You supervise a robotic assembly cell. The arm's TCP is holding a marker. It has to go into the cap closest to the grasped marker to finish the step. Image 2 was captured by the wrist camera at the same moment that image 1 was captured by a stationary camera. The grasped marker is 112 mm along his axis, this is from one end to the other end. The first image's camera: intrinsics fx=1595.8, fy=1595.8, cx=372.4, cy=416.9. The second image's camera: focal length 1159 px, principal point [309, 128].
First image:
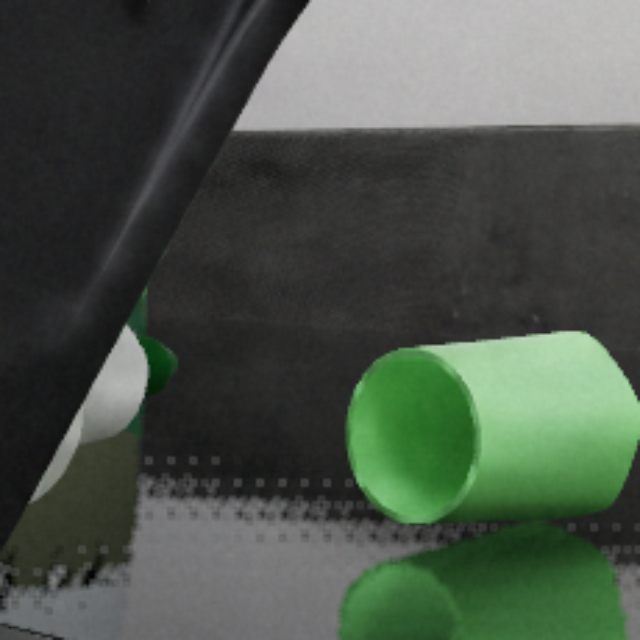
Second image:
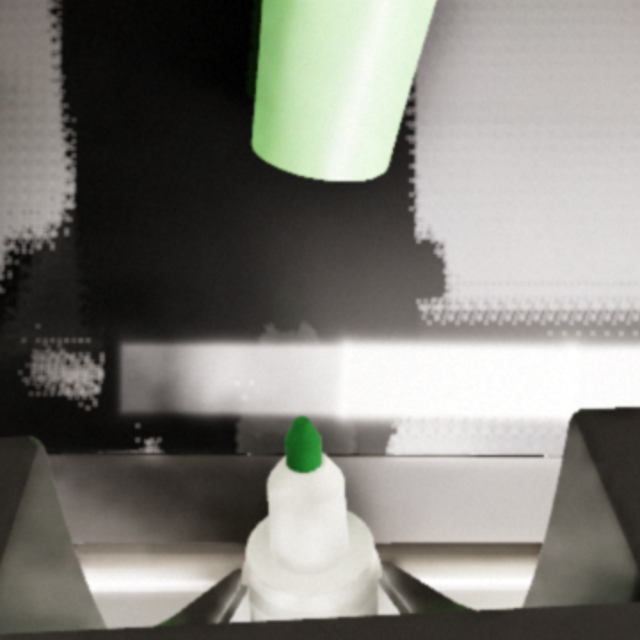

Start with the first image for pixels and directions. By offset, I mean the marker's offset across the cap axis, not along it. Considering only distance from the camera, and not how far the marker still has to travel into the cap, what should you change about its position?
Move it farther from the camera
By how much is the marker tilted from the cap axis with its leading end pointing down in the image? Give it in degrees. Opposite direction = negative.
-4
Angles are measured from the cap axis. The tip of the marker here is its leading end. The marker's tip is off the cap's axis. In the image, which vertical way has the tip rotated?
Up
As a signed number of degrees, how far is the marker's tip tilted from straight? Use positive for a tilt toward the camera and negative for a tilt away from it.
-12°
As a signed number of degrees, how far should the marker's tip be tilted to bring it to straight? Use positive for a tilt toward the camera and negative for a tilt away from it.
+12°
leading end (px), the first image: [169, 363]
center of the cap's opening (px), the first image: [411, 436]
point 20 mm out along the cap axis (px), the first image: [248, 448]
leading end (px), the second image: [301, 419]
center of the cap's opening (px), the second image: [320, 153]
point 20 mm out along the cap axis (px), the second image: [292, 308]
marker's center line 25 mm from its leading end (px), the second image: [312, 583]
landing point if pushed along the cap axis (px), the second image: [345, 179]
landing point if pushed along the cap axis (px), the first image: [434, 359]
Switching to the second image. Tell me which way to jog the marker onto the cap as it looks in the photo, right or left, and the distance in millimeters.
Left, 3.3 millimeters
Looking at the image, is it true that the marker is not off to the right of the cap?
No
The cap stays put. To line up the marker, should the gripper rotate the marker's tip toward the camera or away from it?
Rotate the tip 5° away from the camera.
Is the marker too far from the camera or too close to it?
Too close to the camera, by 6.5 mm.
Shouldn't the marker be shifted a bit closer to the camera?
No
